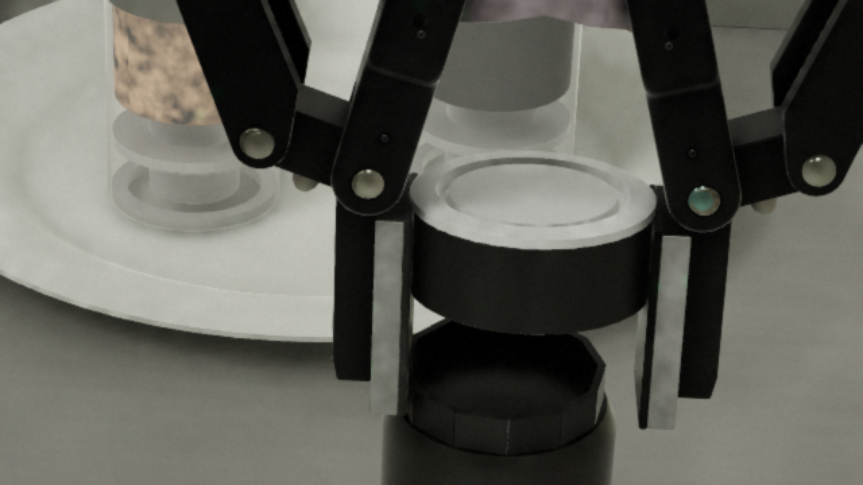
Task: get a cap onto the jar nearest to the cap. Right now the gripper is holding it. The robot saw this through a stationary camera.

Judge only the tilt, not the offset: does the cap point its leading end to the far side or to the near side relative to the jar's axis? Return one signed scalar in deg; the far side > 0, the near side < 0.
-6
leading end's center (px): [528, 284]
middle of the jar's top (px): [502, 363]
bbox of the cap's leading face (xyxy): [406, 238, 650, 335]
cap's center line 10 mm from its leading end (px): [531, 229]
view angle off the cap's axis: 67 degrees
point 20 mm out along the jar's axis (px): [508, 262]
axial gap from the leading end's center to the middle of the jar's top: 15.9 mm
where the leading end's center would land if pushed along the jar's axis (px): [523, 364]
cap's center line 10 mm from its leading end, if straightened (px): [531, 232]
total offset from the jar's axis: 3.6 mm
